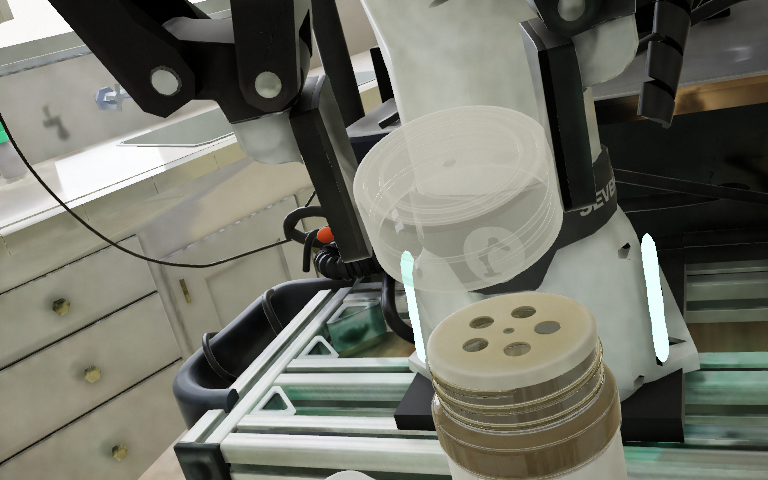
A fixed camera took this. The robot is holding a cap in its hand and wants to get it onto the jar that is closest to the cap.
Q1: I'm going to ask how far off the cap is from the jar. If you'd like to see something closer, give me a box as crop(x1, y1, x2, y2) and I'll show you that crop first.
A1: crop(320, 60, 740, 480)
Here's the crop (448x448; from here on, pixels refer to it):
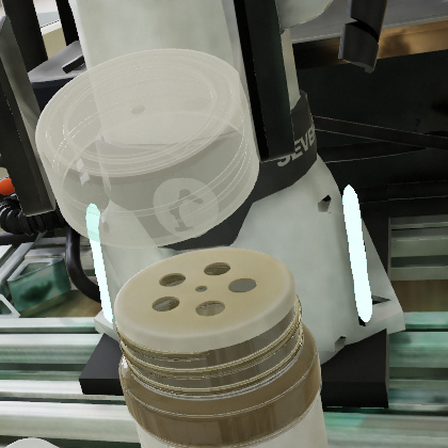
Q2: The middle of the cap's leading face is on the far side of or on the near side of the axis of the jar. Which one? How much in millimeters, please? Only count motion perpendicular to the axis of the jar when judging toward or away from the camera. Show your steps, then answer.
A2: Leading end at (155, 174), jar at (200, 288)
Gap along the axis ≈ 25.7 mm
Pushed straight on, it lands at (178, 278)
Its miss has a component of 13.8 px to the far side
Scale that way ≈ 2.14 px/mm
Offset = 13.8 / 2.14 = 6.4 mm
Final answer: 6.4 mm to the far side
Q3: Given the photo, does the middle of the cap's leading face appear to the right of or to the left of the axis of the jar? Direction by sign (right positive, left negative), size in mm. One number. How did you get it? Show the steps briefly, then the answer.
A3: Leading end at (155, 174), jar at (200, 288)
Gap along the axis ≈ 25.7 mm
Pushed straight on, it lands at (178, 278)
Its miss has a component of 19.3 px left
Scale that way ≈ 4.54 px/mm
Offset = 19.3 / 4.54 = 4.3 mm
Final answer: -4.3
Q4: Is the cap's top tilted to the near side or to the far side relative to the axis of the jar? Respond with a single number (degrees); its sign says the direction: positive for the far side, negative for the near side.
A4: -20
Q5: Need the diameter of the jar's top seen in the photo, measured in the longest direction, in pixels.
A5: 182
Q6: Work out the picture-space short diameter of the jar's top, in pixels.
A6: 88
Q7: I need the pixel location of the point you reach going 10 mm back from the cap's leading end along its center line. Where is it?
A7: (145, 138)
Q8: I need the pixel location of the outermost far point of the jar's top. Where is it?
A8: (191, 249)
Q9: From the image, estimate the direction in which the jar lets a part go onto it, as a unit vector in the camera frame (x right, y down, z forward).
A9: [0.25, 0.91, 0.34]
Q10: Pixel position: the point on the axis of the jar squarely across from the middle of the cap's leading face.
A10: (177, 180)
